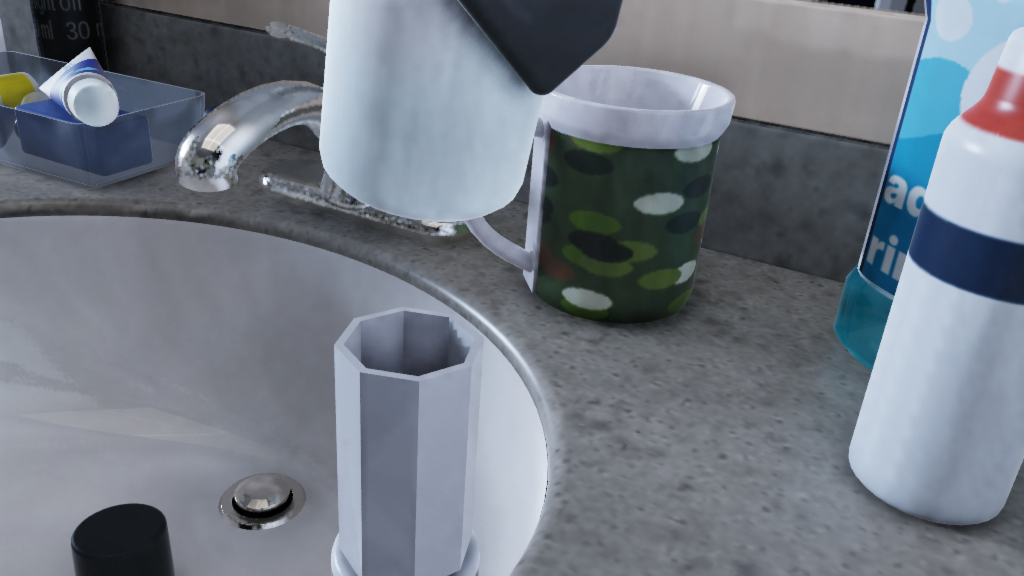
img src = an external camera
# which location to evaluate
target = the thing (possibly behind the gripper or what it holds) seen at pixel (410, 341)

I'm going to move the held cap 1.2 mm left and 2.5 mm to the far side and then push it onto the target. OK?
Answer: Not yet. Tilt the held cap's tail end 7° left and 10° to the far side, pivoting on its lower end. Then make that move, and slide it straight on.
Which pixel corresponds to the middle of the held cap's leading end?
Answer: (421, 172)
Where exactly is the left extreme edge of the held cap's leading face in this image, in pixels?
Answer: (320, 158)
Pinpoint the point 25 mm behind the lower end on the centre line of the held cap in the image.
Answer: (447, 6)
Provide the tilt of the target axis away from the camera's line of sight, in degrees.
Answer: 60°
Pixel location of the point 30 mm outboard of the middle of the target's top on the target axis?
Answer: (413, 168)
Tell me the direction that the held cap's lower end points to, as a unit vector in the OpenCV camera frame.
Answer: [-0.20, 0.79, 0.58]
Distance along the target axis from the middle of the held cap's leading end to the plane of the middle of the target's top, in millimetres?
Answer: 30.2 mm
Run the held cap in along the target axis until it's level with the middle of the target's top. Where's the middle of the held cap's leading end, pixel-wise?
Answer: (417, 348)
